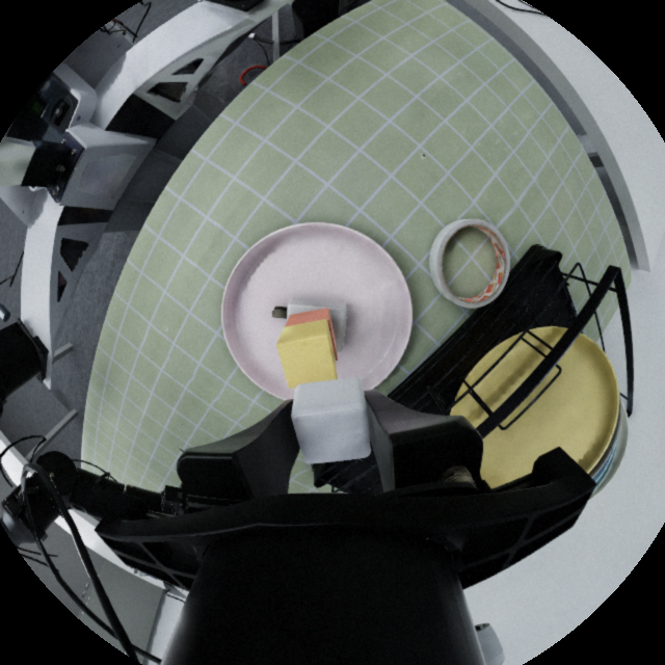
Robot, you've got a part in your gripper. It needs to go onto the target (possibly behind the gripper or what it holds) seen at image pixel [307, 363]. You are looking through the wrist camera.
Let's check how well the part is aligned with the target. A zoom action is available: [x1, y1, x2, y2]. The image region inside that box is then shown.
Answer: [270, 330, 440, 500]
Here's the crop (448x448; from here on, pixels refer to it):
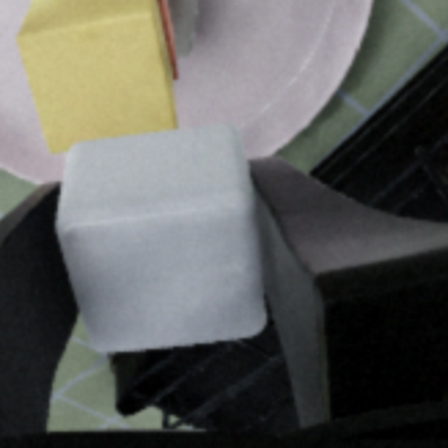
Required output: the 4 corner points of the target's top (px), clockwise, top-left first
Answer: (13, 37), (153, 11), (179, 135), (49, 157)
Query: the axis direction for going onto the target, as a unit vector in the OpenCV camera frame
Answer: [-0.03, -0.35, 0.94]
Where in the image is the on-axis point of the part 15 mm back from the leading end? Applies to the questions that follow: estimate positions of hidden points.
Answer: (165, 245)
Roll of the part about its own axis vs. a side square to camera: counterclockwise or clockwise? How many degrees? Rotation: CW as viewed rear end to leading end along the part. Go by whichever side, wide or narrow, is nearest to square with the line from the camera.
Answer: 6° counterclockwise
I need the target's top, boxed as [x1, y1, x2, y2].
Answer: [13, 11, 179, 157]
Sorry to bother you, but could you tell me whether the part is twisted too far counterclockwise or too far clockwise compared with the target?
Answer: Clockwise
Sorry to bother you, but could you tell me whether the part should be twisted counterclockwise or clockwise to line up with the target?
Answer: Counterclockwise
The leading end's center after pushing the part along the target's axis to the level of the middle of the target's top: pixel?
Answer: (159, 110)
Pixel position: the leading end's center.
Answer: (163, 197)
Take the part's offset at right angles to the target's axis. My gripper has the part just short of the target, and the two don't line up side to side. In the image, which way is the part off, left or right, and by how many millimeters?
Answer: Right, 15.2 mm
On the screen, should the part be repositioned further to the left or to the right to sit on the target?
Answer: It should be repositioned further to the left.
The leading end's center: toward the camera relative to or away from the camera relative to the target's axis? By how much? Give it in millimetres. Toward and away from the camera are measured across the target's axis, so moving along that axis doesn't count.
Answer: 5.5 mm away
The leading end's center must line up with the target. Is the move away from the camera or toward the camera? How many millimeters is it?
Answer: 5.5 mm toward
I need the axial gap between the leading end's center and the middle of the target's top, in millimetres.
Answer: 36.9
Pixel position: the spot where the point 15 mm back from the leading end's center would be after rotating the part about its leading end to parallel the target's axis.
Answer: (165, 244)
